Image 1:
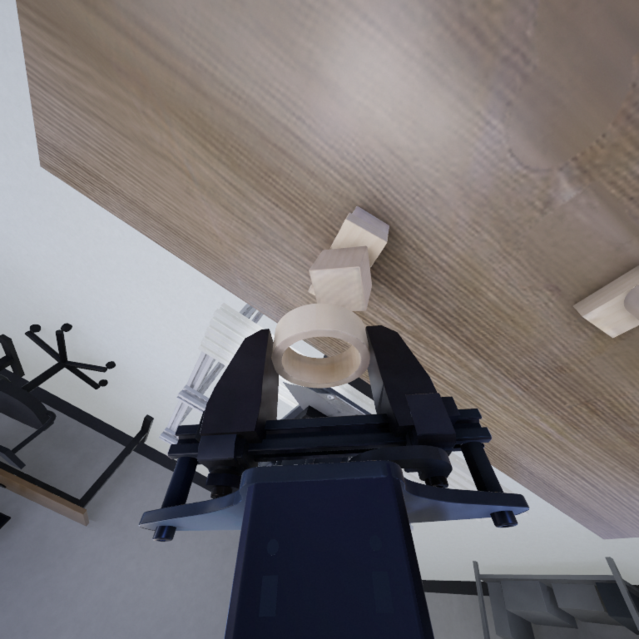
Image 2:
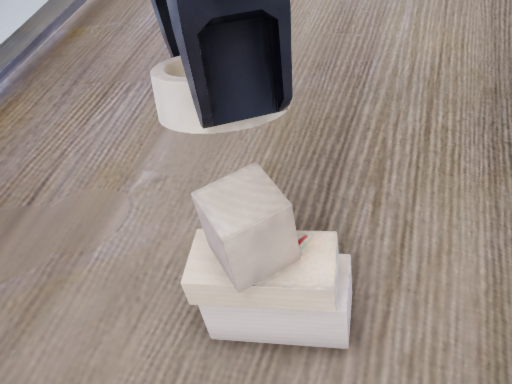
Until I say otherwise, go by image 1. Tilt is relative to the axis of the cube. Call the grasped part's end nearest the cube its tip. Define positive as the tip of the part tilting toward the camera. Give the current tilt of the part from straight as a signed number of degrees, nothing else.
3
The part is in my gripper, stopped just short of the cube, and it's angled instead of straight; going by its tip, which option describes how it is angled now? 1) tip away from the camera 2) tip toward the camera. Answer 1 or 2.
2
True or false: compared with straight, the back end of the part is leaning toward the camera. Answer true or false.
false
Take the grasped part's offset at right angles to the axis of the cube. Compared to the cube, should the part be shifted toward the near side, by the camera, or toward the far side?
Toward the near side, 2.0 mm.
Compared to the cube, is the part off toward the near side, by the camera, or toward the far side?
Toward the far side, 2.0 mm.
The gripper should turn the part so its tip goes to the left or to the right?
So the tip goes to the right.
